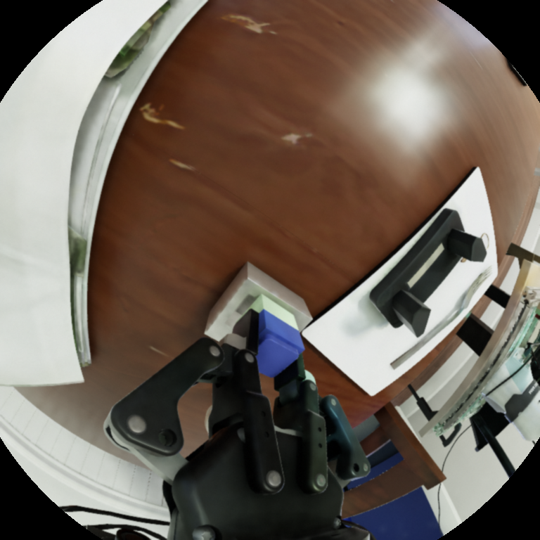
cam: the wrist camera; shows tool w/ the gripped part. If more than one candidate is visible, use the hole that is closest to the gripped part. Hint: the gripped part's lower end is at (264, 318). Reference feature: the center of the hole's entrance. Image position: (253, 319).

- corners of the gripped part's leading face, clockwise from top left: (261, 293), (293, 314), (267, 340), (235, 322)
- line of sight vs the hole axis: 34°
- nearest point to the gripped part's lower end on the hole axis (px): (253, 320)
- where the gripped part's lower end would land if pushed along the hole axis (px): (264, 317)
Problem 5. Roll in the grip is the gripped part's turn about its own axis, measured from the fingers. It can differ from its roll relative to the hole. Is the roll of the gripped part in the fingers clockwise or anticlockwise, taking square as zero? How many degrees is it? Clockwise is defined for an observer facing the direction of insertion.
0°
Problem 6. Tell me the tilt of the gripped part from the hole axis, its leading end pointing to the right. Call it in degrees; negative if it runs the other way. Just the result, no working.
0
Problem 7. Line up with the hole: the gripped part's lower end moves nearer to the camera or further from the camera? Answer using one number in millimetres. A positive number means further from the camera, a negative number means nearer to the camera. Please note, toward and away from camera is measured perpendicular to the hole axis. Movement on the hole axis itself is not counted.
0.7
